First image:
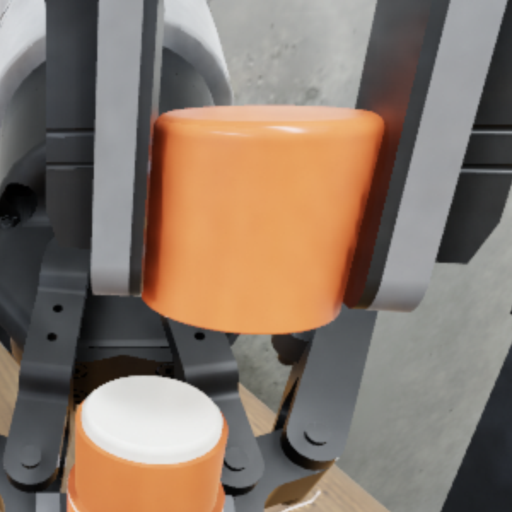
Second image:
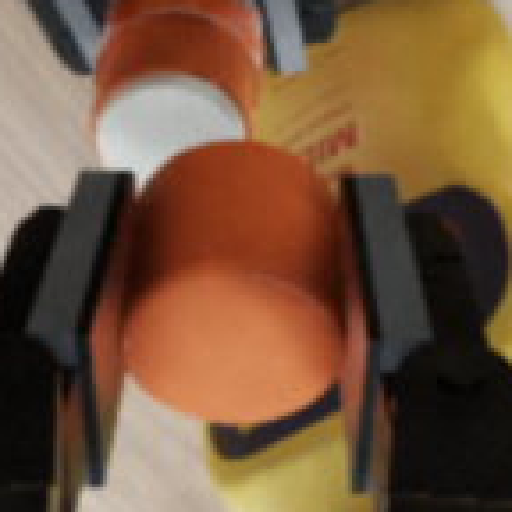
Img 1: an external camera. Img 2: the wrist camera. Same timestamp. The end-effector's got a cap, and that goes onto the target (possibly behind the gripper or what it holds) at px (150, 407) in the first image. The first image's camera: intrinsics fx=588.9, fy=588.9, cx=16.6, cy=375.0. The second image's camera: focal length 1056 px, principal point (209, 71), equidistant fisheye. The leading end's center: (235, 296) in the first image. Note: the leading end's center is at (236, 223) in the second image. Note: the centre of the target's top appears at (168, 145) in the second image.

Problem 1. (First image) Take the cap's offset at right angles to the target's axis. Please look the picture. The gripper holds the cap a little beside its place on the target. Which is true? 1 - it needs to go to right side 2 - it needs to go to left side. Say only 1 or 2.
2

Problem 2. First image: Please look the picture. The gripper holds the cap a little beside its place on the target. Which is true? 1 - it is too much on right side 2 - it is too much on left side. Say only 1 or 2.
1

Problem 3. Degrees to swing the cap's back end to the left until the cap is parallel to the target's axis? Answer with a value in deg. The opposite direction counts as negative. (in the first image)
1

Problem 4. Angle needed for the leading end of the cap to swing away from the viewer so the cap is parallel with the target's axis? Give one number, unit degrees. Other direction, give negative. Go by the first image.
3

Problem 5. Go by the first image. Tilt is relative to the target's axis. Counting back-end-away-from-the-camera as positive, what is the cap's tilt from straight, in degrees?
3 degrees
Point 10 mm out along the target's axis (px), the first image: (154, 354)
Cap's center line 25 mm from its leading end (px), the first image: (264, 109)
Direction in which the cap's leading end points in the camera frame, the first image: [0.03, 0.88, 0.47]
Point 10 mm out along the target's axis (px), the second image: (162, 187)
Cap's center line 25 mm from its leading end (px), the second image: (232, 355)
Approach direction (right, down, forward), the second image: [0.05, -0.54, 0.84]
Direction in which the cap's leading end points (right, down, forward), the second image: [0.04, -0.50, 0.87]
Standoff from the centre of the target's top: 19.5 mm
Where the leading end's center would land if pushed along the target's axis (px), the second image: (240, 137)
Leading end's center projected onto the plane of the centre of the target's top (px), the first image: (219, 407)

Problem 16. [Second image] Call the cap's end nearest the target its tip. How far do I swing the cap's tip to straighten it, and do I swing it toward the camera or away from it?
3°, toward the camera

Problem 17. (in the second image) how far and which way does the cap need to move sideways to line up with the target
10.7 mm left

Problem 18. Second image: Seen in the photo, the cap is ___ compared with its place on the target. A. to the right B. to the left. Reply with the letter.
A
